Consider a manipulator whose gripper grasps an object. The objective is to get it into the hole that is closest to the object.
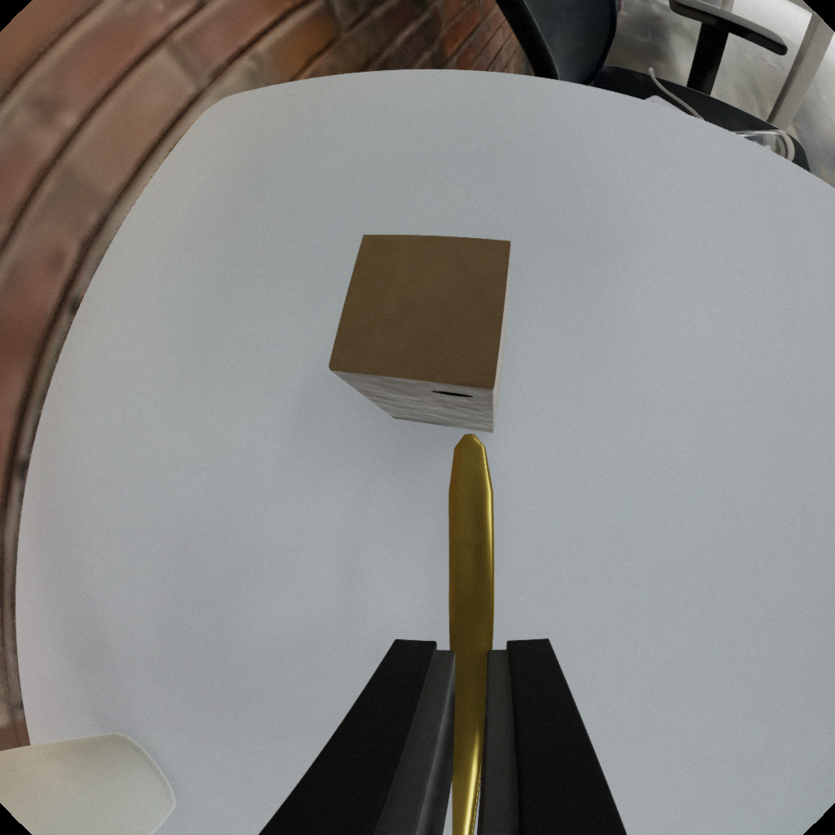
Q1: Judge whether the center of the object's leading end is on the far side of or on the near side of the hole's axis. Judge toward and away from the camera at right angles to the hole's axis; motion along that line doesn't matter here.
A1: Near side
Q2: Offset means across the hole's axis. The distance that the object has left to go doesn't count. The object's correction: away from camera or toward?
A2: Away from the camera.
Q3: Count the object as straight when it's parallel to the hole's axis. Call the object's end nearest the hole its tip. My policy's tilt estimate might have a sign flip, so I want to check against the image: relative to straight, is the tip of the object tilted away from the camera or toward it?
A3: The tip is tilted away from the camera.
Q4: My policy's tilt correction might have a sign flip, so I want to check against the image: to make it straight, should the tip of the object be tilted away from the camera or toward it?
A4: The tip should be tilted toward the camera.
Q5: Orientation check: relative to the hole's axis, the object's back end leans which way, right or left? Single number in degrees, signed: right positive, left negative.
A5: 11
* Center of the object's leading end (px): (469, 434)
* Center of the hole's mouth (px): (452, 394)
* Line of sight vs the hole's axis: 77°
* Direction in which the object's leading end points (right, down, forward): [-0.01, -0.98, 0.21]
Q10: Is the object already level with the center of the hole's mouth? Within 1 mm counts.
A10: No
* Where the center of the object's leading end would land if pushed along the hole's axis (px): (476, 389)
